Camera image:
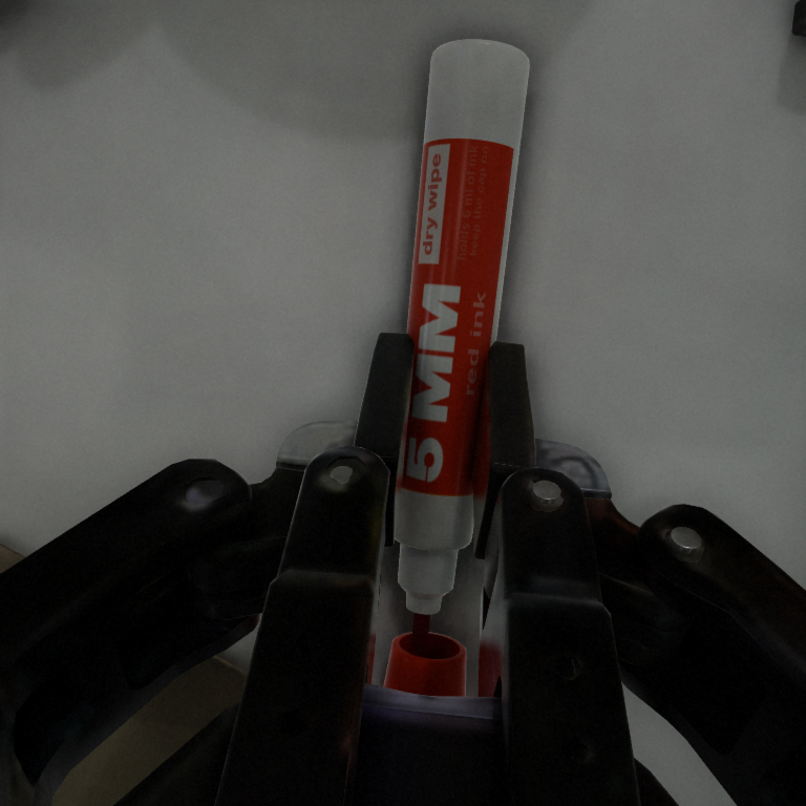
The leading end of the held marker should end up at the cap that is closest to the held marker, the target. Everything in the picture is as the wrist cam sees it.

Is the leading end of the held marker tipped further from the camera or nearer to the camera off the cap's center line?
further

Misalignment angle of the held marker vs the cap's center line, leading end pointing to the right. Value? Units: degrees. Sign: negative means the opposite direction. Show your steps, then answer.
Leading end at [419, 636]
50 mm back along its center line: [445, 389]
If it were straight, that would be at [445, 388]
The difference has a component of 0.2 px to the right
At about 5.17 px/mm, that's 0.2 / 5.17 = 0.0 mm
Its back end leans asin(0.0 / 50) = 0° that way
=> 0

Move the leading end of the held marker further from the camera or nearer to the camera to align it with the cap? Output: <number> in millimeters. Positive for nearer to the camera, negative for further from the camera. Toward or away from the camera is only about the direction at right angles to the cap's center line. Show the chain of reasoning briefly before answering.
Leading end at [419, 636], cap at [429, 645]
Gap along the axis ≈ 1.0 mm
Pushed straight in, it lands at [419, 641]
Its miss has a component of 3.2 px further from the camera
Scale that way ≈ 2.03 px/mm
Offset = 3.2 / 2.03 = 1.6 mm
=> +1.6

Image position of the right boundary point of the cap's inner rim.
[459, 649]

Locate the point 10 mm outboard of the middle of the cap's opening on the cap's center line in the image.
[434, 596]

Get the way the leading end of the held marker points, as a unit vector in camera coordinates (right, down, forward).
[-0.10, 0.99, 0.11]

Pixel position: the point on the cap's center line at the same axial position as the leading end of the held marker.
[429, 641]
